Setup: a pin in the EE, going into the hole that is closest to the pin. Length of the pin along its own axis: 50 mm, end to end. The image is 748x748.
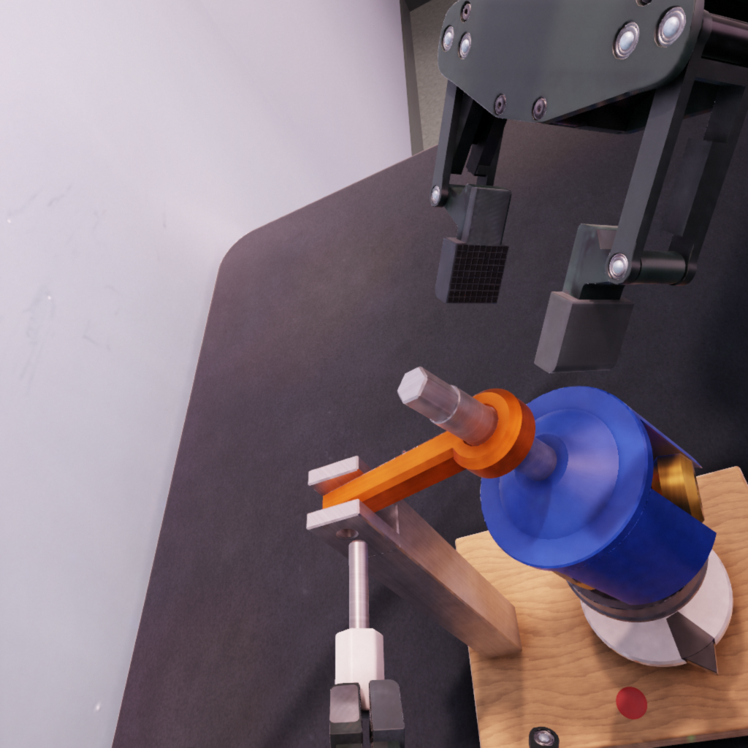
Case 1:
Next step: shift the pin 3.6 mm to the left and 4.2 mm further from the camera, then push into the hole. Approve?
No. Tilt the pin's tail end 4.5° nearer to the camera, pivoting on its leading end. Then make that move, and slide it straight in.
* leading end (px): (358, 542)
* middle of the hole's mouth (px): (347, 533)
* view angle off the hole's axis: 63.9°
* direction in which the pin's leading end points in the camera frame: [-0.03, -0.82, 0.58]
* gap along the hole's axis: 5.2 mm
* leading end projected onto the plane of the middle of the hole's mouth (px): (358, 527)
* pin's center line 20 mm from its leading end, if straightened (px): (359, 603)
